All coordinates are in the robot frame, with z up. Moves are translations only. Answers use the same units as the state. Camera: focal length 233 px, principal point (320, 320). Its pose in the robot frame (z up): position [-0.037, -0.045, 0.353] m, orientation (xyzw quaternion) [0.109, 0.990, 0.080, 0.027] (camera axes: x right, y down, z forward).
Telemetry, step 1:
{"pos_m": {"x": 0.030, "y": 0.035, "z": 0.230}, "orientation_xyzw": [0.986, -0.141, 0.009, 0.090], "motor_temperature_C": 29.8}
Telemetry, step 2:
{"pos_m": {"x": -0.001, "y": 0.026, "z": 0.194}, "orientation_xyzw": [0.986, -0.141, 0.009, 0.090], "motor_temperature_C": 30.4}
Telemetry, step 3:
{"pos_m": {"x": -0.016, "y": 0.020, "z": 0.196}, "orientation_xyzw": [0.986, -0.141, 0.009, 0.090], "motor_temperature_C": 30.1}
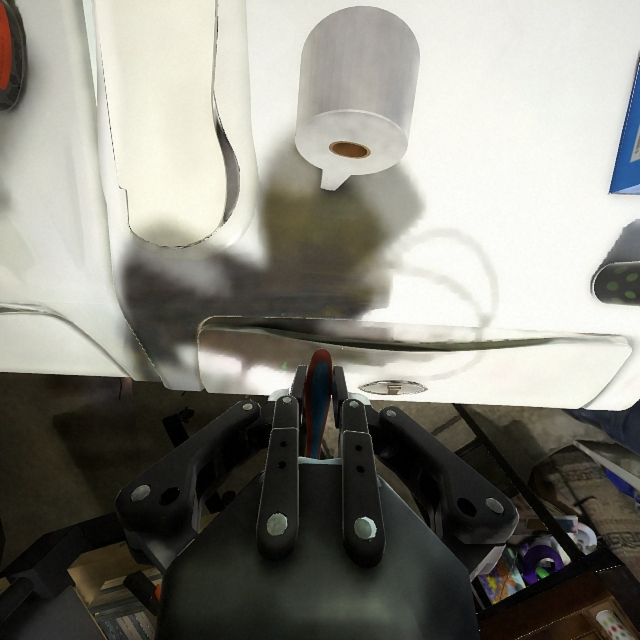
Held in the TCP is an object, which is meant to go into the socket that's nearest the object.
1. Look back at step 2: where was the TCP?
{"x": -0.001, "y": 0.026, "z": 0.194}

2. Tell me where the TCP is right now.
{"x": -0.016, "y": 0.020, "z": 0.196}
